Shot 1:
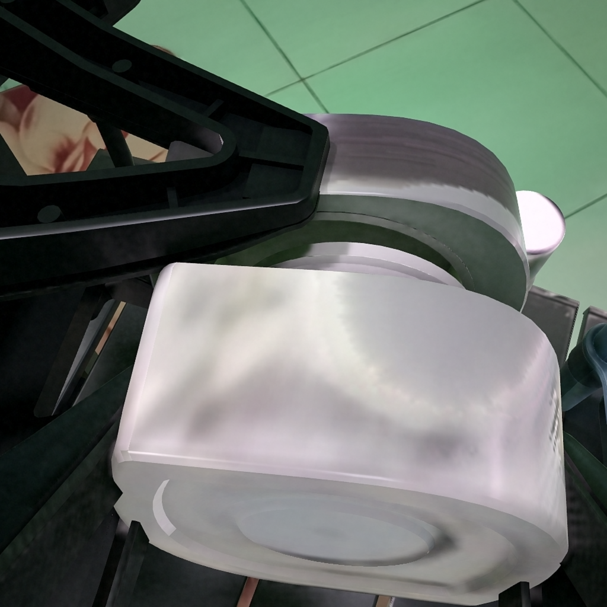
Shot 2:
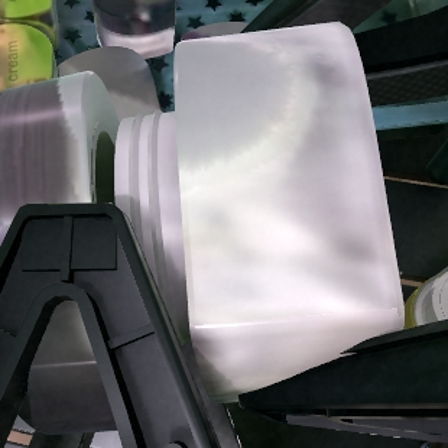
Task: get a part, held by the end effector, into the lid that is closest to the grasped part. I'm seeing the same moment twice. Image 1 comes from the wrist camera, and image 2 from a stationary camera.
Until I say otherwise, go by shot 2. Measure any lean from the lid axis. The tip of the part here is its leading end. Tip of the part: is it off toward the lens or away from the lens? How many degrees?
Away from the lens, 2°
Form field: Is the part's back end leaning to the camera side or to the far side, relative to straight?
The back end leans 2° to the camera side.
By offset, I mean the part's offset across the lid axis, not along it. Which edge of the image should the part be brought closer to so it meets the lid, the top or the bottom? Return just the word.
bottom
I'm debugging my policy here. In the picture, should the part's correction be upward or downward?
Downward
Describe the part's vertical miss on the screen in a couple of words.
Too far up
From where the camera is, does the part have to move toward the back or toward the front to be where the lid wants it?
front
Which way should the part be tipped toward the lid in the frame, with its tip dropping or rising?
dropping
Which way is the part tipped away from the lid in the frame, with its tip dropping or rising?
rising
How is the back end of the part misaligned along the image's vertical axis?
Tilted down
